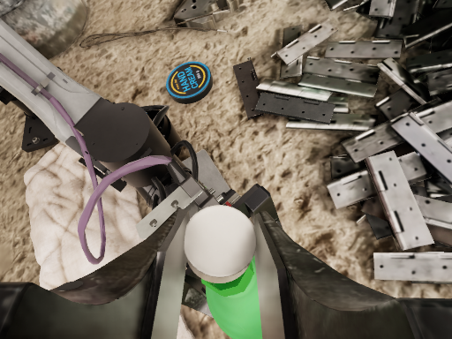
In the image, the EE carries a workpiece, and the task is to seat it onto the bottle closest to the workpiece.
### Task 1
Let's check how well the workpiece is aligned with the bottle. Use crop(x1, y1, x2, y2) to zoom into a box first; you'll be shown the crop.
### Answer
crop(160, 160, 320, 320)
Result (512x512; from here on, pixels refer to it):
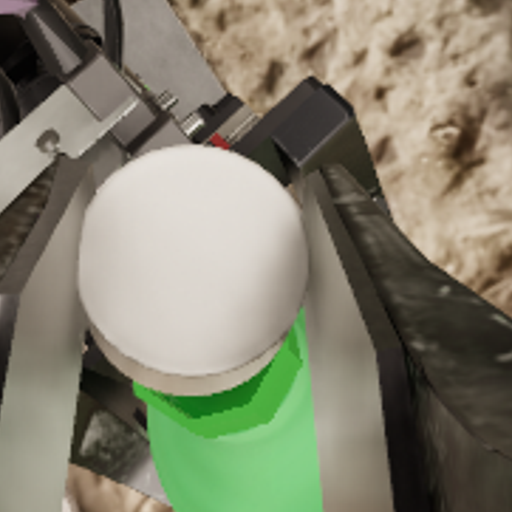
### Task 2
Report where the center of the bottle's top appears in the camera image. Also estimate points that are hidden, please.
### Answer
[204, 339]
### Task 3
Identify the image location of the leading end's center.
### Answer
[190, 284]
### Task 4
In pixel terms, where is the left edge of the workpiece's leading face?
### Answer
[81, 282]
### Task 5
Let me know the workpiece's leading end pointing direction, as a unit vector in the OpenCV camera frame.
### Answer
[-0.04, 0.47, 0.88]
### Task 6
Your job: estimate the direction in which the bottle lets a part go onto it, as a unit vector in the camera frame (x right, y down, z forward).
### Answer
[0.23, 0.43, 0.87]
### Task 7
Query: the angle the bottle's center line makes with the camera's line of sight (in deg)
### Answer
17
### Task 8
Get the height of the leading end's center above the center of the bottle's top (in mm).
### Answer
8.1
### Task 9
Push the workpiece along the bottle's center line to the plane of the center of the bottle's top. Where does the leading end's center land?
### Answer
[204, 296]
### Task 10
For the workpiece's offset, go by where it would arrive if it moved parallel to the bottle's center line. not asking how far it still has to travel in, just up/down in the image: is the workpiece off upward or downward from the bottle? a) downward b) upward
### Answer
b
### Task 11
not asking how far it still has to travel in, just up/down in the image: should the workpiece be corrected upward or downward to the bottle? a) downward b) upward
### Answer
a
